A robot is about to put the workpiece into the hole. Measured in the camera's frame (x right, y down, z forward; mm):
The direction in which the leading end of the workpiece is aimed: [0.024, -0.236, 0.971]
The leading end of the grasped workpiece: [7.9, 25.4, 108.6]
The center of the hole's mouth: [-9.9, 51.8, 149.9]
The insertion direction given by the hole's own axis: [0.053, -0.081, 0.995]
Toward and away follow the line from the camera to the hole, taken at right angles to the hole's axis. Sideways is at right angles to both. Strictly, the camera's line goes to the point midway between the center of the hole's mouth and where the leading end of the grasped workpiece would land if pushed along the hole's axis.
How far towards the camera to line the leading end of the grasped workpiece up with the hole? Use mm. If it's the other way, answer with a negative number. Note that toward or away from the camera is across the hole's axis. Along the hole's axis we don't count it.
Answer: -32
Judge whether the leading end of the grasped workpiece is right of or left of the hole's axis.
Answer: Right
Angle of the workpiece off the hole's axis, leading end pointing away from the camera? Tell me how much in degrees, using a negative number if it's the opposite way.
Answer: -9
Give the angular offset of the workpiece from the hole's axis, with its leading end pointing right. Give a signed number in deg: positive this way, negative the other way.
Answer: -3
